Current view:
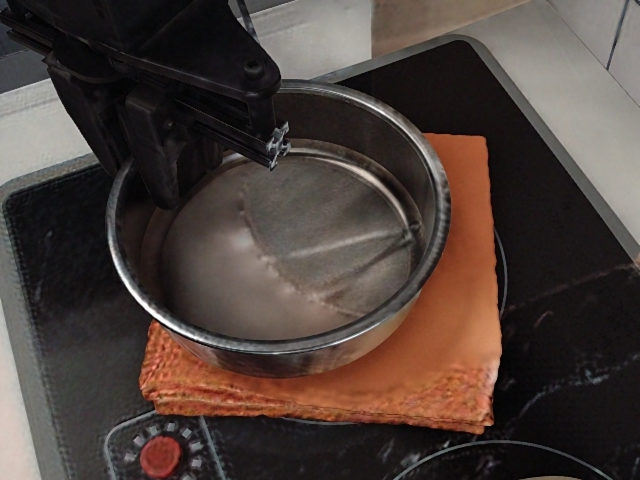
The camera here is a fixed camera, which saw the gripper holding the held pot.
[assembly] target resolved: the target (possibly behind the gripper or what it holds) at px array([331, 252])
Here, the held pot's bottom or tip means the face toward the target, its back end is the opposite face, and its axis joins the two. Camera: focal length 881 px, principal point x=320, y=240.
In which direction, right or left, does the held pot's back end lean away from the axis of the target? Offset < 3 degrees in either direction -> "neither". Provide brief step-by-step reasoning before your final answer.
Bottom at x=284, y=256
20 mm back along its center line: x=279, y=218
If it were straight, that would be at x=279, y=219
The difference has a component of 0.9 px right
At about 3.37 px/mm, that's 0.9 / 3.37 = 0.3 mm
Its back end leans asin(0.3 / 20) = 1° that way, so its bottom points left
=> neither
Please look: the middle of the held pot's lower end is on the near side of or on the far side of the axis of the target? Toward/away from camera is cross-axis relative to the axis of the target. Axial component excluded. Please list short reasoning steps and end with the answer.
Bottom at x=284, y=256, target at x=331, y=252
Gap along the axis ≈ 2.4 mm
Pushed straight on, it lands at x=285, y=261
Its miss has a component of 3.2 px to the near side
Scale that way ≈ 2.6 px/mm
Offset = 3.2 / 2.6 = 1.2 mm
=> near side
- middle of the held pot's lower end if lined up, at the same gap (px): x=331, y=248
